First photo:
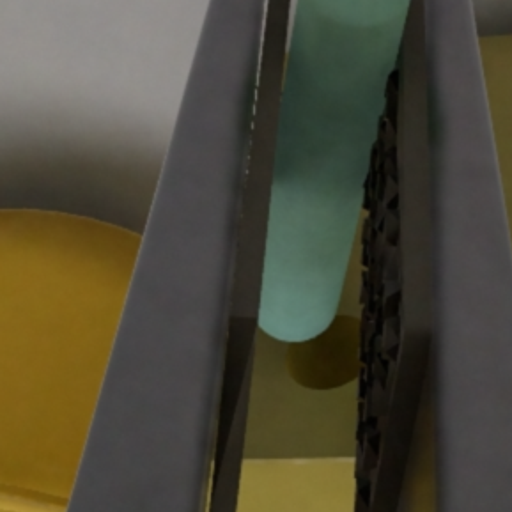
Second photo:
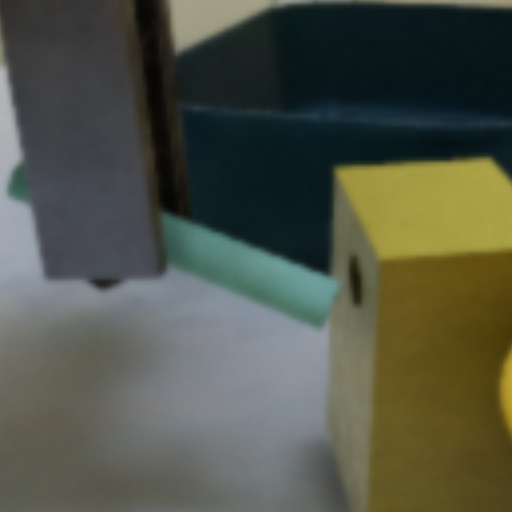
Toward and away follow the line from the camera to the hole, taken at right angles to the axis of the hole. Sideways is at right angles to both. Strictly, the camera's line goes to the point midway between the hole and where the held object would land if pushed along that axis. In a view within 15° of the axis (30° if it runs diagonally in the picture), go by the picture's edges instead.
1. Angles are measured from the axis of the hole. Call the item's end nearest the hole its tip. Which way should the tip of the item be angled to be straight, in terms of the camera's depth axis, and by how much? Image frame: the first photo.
Toward the camera, 26°
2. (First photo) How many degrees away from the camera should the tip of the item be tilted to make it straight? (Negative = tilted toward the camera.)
-26°
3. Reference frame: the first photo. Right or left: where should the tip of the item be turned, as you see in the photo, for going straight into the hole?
right
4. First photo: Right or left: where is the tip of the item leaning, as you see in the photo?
left
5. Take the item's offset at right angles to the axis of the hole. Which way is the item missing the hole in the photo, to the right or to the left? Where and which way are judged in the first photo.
It's missing it to the left.
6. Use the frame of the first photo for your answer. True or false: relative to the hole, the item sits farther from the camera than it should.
True
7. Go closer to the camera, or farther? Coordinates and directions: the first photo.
Closer.
